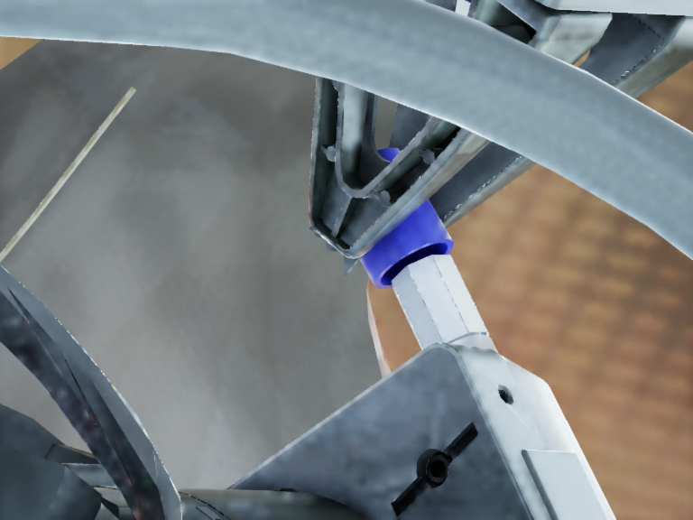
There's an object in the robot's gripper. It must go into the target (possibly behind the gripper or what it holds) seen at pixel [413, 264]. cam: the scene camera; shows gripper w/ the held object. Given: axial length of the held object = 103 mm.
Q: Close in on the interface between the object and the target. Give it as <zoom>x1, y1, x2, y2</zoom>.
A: <zoom>360, 180, 520, 340</zoom>
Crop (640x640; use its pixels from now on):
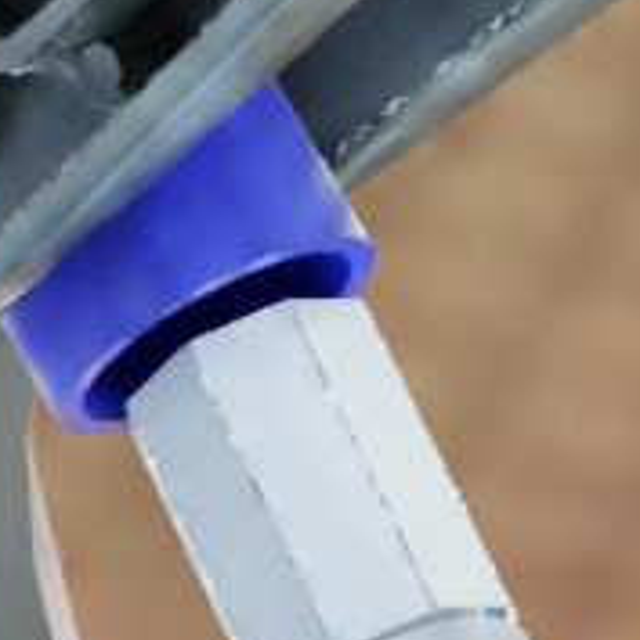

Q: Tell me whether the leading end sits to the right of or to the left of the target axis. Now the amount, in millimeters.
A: right, 0.5 mm

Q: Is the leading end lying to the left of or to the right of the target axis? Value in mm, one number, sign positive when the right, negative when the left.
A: 0.5

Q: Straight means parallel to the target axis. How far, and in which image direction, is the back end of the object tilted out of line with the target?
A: 3.3° to the left

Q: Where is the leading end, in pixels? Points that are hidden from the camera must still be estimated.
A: [248, 372]

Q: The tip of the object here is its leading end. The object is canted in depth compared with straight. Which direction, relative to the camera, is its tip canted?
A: Away from the camera

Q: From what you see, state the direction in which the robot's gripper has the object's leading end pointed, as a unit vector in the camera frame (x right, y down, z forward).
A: [-0.39, -0.82, 0.42]

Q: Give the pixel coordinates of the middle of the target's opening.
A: [216, 336]

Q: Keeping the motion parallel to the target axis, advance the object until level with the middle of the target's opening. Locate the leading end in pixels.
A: [229, 338]

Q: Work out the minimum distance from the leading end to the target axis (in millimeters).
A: 1.6 mm
